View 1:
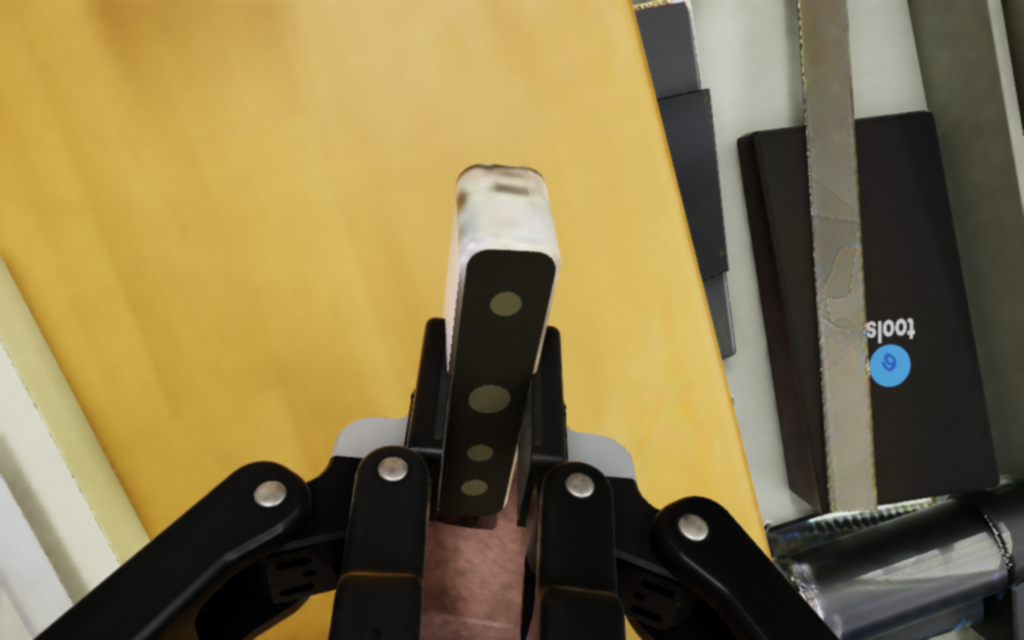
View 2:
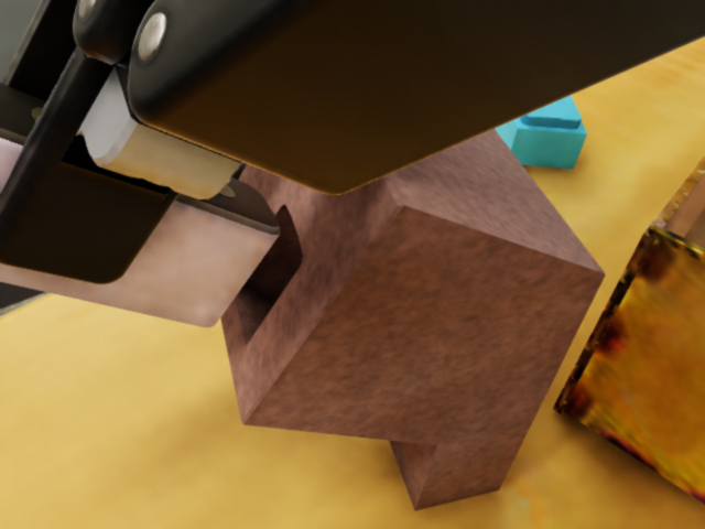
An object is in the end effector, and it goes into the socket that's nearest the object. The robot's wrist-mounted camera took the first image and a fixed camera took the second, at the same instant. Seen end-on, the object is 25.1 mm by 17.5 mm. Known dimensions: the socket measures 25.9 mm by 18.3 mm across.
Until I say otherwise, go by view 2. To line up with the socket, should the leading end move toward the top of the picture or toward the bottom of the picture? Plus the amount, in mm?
down, 1.7 mm
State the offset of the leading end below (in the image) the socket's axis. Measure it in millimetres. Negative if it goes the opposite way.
-1.7
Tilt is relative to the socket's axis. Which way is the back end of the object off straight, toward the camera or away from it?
Toward the camera, by 9.7°.
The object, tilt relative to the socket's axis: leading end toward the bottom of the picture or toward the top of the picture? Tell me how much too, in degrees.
down, 3.0 deg
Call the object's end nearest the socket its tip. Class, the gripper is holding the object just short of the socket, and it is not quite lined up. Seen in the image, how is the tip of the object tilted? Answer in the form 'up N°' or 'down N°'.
down 3.0°
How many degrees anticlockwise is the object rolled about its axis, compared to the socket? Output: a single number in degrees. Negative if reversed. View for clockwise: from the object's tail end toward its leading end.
6.7
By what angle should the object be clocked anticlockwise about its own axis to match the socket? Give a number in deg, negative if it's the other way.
-6.7
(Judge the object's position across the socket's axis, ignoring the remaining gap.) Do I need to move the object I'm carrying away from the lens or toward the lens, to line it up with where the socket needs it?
I need to move it away from the lens.
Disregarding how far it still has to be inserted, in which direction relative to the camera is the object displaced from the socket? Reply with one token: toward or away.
toward
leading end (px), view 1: (466, 474)
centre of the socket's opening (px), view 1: (463, 486)
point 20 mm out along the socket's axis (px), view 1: (479, 429)
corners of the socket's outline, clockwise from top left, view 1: (432, 444), (498, 456), (496, 532), (422, 520)
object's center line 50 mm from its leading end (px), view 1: (489, 329)
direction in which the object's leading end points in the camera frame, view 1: [-0.13, 0.73, 0.67]
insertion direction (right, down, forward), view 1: [-0.23, 0.80, 0.55]
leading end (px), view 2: (242, 258)
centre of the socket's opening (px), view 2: (265, 272)
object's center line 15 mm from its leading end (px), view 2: (177, 237)
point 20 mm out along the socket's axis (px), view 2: (174, 250)
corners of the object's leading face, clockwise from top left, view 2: (262, 190), (288, 232), (221, 327), (200, 281)
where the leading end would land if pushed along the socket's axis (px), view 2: (271, 265)
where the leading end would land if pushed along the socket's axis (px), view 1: (461, 493)
